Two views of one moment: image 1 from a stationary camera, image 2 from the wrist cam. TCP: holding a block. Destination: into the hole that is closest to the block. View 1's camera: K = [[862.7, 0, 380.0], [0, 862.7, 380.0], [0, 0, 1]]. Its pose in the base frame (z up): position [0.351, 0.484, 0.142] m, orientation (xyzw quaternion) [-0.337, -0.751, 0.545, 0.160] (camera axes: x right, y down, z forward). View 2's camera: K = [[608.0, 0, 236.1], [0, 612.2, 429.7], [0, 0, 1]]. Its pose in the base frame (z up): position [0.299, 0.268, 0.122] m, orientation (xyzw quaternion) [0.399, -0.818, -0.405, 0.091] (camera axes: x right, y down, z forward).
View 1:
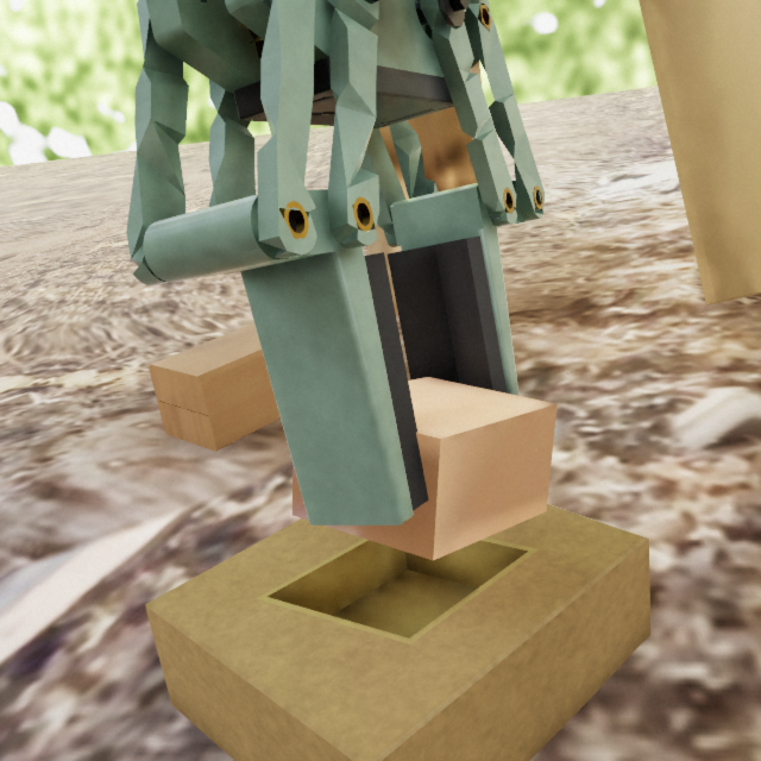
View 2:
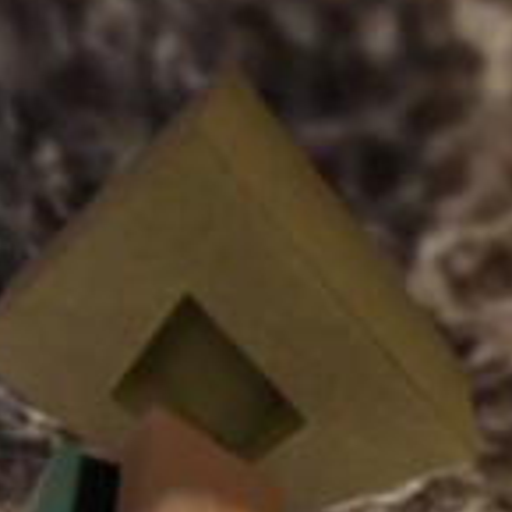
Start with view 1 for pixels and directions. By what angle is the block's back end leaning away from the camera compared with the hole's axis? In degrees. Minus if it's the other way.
5
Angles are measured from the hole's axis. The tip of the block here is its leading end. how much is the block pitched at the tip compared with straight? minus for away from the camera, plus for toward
+5°
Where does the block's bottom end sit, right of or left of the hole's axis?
Right
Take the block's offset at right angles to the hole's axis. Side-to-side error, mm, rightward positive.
7.0 mm
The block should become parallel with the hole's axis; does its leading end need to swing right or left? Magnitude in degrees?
10° right
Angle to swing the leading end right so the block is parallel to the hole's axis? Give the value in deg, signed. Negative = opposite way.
10
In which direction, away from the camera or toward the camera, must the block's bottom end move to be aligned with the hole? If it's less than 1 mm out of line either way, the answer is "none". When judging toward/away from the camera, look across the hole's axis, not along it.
Away
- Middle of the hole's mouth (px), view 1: (398, 573)
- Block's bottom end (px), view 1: (421, 513)
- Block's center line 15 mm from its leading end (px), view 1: (425, 450)
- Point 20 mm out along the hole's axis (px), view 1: (388, 498)
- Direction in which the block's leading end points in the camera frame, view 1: [-0.04, 0.96, 0.27]
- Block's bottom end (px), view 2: (188, 479)
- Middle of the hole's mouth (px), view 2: (208, 405)
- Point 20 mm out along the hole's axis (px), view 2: (188, 475)
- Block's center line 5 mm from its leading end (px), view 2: (185, 500)
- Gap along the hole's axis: 16.0 mm
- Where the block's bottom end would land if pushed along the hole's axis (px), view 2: (203, 425)
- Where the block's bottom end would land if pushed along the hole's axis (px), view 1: (429, 573)
